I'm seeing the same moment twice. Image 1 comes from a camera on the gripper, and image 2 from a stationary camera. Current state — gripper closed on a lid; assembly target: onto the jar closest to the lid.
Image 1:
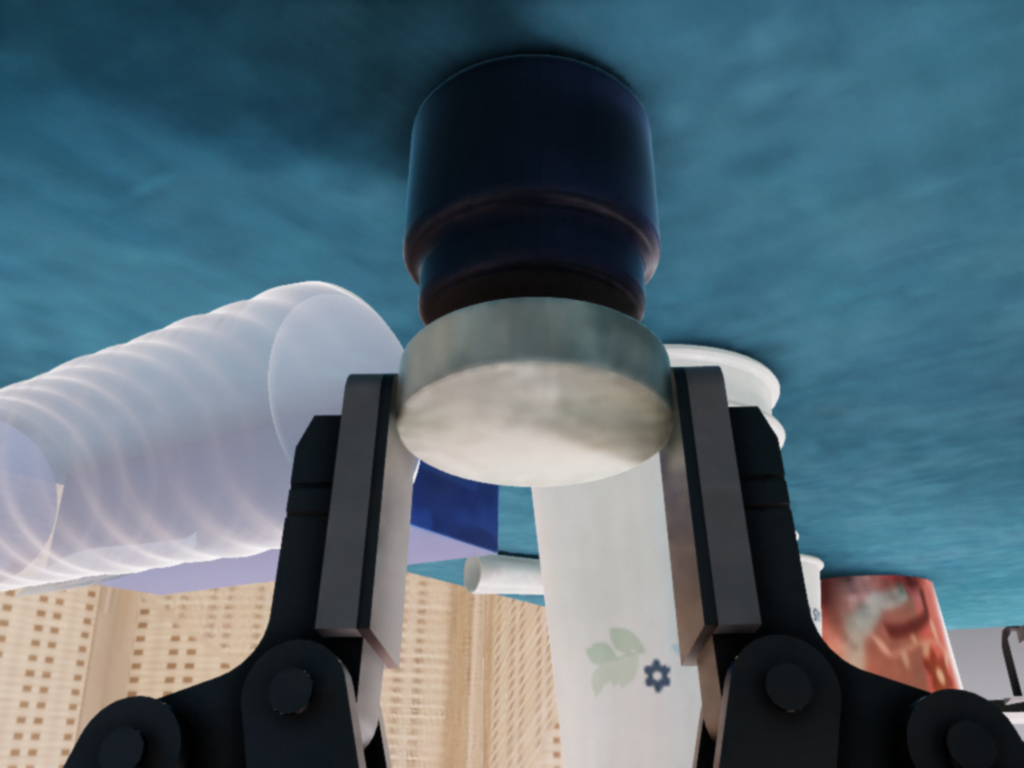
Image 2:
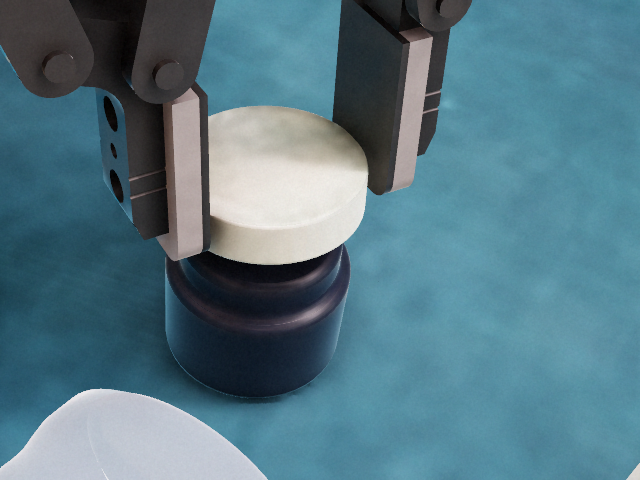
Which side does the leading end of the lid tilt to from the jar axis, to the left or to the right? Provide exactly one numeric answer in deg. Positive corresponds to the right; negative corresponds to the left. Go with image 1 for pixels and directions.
0
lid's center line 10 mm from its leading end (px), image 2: (268, 162)
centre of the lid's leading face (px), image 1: (534, 372)
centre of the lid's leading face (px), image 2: (267, 201)
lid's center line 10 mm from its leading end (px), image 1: (534, 432)
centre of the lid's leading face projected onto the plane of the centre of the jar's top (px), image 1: (533, 322)
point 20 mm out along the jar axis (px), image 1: (532, 445)
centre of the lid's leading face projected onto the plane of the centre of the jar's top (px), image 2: (264, 228)
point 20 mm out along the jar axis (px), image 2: (269, 158)
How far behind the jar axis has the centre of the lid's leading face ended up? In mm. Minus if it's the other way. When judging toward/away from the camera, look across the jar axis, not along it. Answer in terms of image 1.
0.4
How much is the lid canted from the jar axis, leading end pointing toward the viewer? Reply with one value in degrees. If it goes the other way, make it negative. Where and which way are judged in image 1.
-7
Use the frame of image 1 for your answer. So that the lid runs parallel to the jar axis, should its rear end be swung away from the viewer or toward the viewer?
away
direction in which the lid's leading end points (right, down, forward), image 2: [-0.05, 0.75, 0.65]
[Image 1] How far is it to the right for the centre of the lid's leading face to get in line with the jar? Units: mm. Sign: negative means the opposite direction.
-0.3
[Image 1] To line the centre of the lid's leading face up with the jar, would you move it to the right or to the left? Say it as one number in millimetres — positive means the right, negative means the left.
-0.3
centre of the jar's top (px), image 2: (262, 228)
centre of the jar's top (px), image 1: (531, 321)
